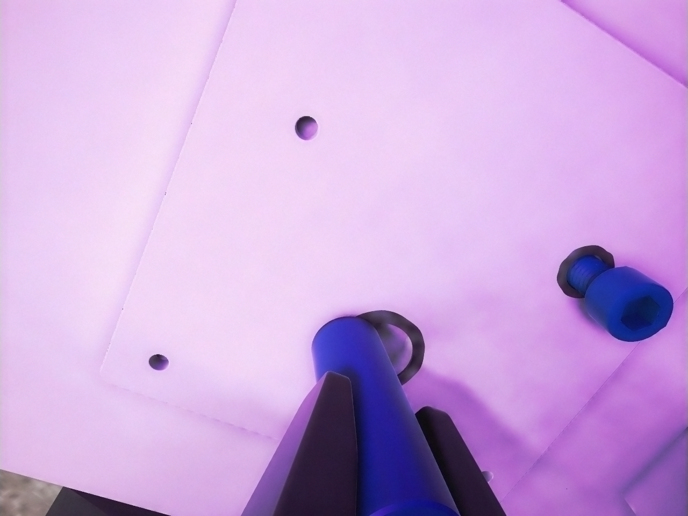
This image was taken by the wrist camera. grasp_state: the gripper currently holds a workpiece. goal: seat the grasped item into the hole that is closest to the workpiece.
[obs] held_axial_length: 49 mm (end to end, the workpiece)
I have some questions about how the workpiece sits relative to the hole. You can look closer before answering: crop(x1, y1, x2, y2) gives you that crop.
crop(170, 136, 550, 516)
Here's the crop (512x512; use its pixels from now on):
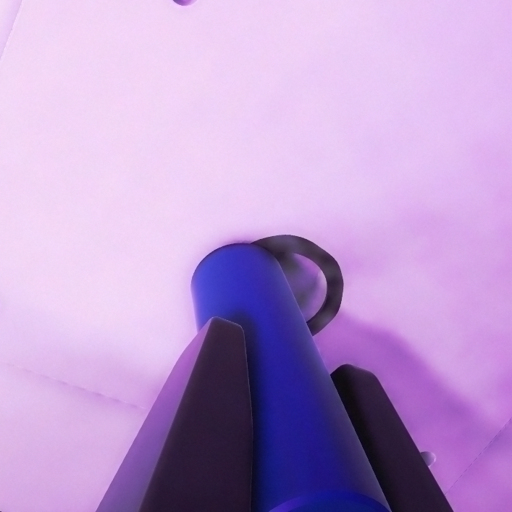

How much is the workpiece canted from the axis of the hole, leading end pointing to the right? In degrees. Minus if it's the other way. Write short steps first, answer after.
Leading end at x=237, y=283
30 mm back along its center line: x=274, y=412
If it were straight, that would be at x=253, y=427
The difference has a component of 24.2 px to the right
At about 8.35 px/mm, that's 24.2 / 8.35 = 2.9 mm
Its rear end leans asin(2.9 / 30) = 6° that way, so its leading end points to the left
Answer: -6

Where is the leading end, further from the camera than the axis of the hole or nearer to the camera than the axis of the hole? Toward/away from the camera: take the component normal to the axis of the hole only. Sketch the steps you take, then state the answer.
Leading end at x=237, y=283, hole at x=279, y=293
Gap along the axis ≈ 1.6 mm
Pushed straight in, it lands at x=236, y=278
Its miss has a component of 22.3 px nearer to the camera
Scale that way ≈ 4.92 px/mm
Offset = 22.3 / 4.92 = 4.5 mm
Answer: nearer

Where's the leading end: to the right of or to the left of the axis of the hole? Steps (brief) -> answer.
Leading end at x=237, y=283, hole at x=279, y=293
Gap along the axis ≈ 1.6 mm
Pushed straight in, it lands at x=236, y=278
Its miss has a component of 39.8 px to the left
Scale that way ≈ 5.88 px/mm
Offset = 39.8 / 5.88 = 6.8 mm
Answer: left

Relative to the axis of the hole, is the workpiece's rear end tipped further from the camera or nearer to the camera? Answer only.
nearer

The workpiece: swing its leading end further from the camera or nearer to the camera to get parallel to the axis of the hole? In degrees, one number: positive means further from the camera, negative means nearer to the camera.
-3

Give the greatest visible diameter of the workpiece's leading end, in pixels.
94

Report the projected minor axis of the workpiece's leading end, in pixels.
81

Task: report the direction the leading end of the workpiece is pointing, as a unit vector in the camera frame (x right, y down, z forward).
[-0.15, -0.32, 0.94]

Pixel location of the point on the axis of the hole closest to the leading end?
x=280, y=299
